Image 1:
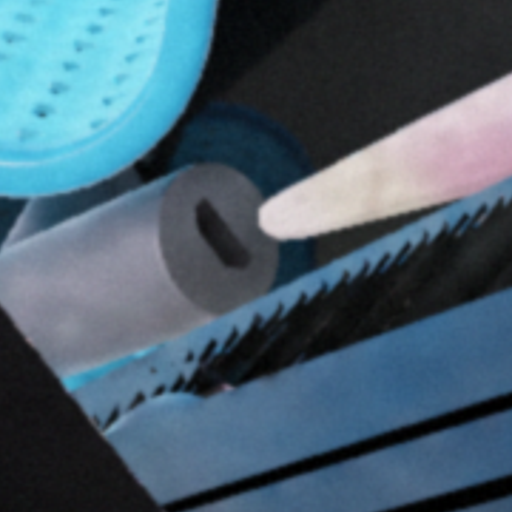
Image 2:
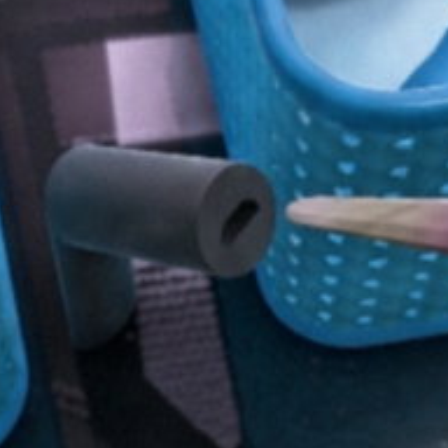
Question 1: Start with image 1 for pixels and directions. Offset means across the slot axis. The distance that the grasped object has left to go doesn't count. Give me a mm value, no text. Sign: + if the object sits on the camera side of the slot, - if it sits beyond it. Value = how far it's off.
2.9
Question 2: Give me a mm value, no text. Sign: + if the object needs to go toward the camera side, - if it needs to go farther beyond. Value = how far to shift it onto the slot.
-2.9
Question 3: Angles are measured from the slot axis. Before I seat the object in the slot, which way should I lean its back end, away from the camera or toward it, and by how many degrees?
Away from the camera, by 2 degrees.
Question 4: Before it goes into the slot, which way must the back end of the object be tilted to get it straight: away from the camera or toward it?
The back end must be tilted 2° away from the camera.
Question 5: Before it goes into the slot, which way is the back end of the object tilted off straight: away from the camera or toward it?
The back end is tilted 2° toward the camera.
